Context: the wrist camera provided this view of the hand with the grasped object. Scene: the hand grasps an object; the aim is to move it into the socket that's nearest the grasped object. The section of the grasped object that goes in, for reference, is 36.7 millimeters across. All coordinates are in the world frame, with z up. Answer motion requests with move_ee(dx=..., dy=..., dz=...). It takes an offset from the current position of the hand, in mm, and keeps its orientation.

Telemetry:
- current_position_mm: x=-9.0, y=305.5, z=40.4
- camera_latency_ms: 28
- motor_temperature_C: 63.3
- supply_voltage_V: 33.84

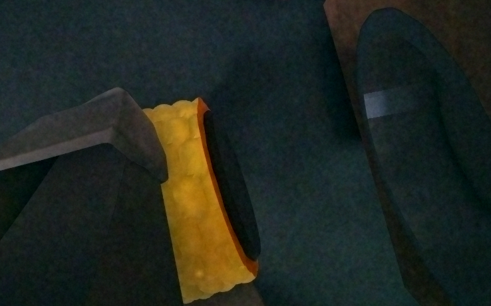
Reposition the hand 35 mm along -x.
move_ee(dx=-35.0, dy=0.0, dz=0.0)
